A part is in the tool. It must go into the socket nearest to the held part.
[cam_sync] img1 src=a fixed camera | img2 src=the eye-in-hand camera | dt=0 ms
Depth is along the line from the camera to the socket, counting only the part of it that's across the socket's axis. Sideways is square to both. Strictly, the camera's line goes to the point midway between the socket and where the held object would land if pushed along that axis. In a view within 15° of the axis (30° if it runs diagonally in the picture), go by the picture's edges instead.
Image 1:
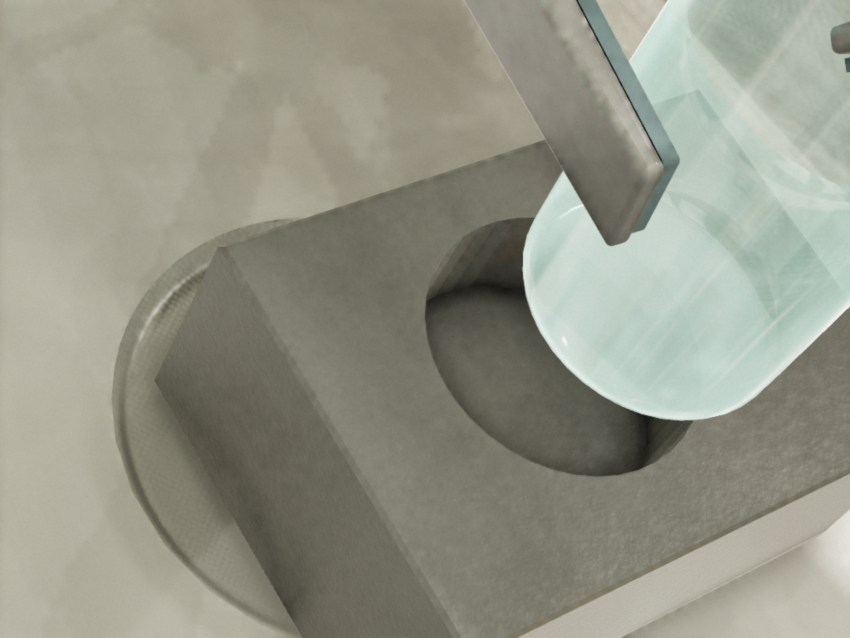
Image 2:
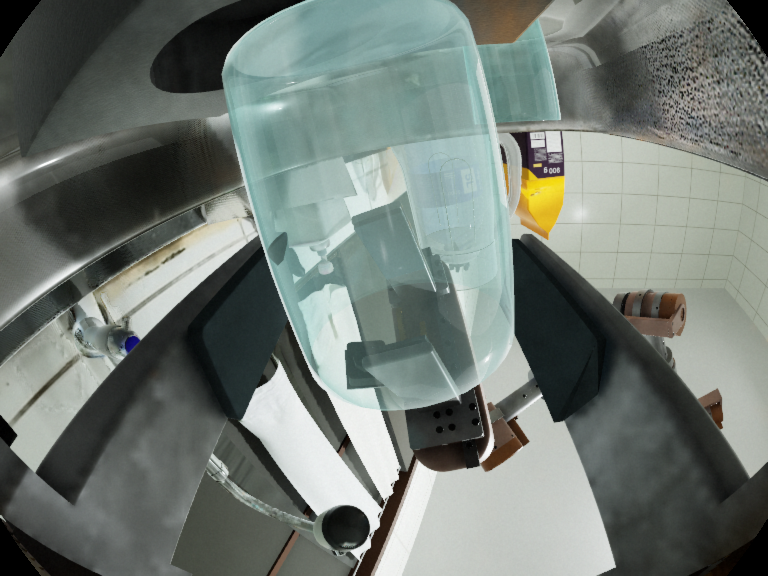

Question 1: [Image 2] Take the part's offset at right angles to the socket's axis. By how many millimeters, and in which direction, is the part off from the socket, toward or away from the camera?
5.4 mm toward the camera
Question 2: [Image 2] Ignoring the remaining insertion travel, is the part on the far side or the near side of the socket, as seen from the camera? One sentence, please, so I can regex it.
It is on the near side.
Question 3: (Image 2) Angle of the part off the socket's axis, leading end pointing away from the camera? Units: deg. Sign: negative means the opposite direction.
1
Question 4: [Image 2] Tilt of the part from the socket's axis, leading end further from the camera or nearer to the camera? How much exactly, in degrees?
further, 1 degree
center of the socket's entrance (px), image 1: x=565, y=342
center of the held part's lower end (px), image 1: x=647, y=304
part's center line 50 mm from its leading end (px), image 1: x=778, y=138
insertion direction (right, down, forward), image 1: [-0.34, 0.52, 0.79]
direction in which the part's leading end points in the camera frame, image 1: [-0.34, 0.53, 0.78]
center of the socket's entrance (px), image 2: x=268, y=49
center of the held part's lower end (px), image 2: x=343, y=40
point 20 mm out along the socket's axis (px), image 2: x=286, y=127
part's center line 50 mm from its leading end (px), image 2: x=392, y=256
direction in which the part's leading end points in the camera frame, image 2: [-0.21, -0.87, -0.45]
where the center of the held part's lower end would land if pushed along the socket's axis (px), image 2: x=339, y=23
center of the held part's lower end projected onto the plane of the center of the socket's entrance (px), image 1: x=637, y=316
